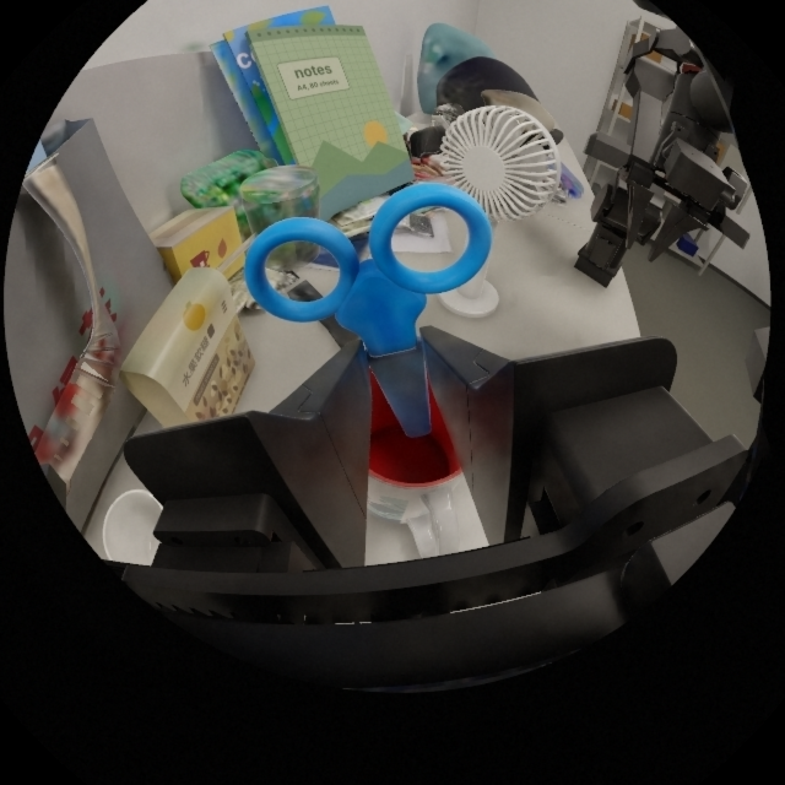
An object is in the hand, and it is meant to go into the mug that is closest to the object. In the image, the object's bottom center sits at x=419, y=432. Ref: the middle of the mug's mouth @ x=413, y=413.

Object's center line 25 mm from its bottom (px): x=412, y=410
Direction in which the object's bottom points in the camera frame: [0.19, 0.50, 0.85]
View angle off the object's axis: 24°
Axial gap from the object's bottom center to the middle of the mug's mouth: 0.6 mm
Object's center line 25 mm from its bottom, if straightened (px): x=425, y=407
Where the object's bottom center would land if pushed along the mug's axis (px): x=418, y=432
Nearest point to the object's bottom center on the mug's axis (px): x=413, y=413
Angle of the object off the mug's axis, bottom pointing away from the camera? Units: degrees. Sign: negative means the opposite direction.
6
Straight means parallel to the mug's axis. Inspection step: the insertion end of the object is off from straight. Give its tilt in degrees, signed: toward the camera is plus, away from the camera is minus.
-6°
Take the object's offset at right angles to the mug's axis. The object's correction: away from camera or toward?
Away from the camera.
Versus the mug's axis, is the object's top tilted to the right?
No
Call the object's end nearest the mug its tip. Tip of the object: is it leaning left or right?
Right.
